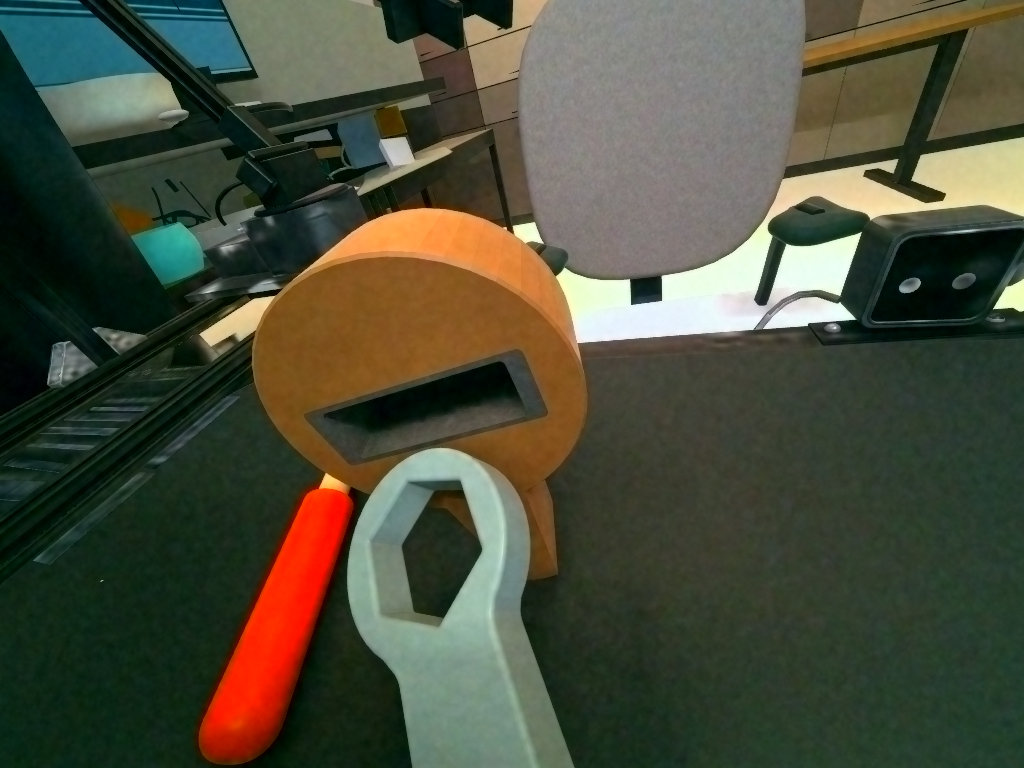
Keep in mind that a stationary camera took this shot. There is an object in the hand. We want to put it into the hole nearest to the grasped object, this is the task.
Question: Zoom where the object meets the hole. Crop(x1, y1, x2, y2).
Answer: crop(0, 168, 600, 768)
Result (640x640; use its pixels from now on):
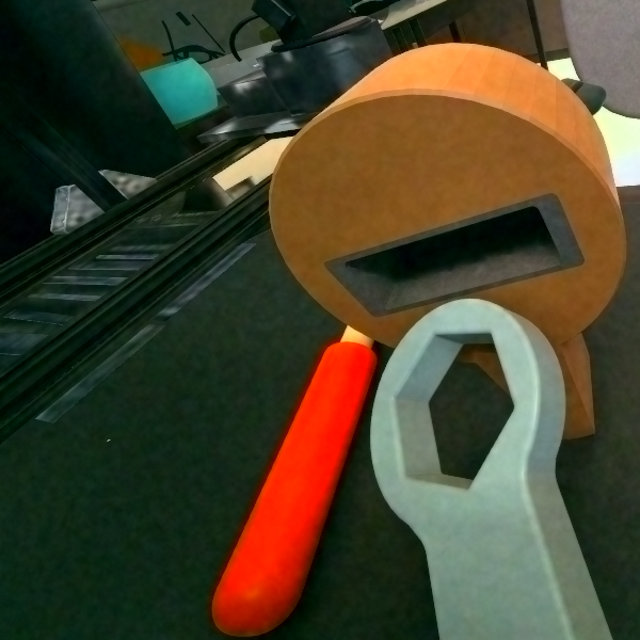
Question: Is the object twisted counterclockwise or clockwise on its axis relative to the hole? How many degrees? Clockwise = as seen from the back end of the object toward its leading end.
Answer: Counterclockwise, 13°
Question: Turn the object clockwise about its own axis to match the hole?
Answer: Yes
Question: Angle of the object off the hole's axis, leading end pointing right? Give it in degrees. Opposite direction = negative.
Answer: -26
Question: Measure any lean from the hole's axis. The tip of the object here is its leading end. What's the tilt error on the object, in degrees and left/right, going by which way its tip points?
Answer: 26° left
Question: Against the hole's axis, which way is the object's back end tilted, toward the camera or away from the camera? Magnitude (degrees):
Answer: Away, 2°
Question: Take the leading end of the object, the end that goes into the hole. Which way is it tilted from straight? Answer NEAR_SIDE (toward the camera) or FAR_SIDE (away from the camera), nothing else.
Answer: NEAR_SIDE
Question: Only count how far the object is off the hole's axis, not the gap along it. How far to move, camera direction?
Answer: 14.1 mm toward the camera.
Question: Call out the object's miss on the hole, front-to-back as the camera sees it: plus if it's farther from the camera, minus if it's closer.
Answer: +14.1 mm
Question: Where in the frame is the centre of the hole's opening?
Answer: x=452, y=263
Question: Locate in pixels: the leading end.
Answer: x=441, y=319
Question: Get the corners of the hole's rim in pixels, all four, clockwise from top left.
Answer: x=342, y=263, x=536, y=204, x=564, y=264, x=385, y=310
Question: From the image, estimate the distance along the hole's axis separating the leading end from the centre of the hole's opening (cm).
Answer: 0.31 cm
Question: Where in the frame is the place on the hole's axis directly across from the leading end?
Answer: x=449, y=274
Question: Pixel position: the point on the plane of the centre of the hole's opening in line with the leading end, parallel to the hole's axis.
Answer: x=445, y=308
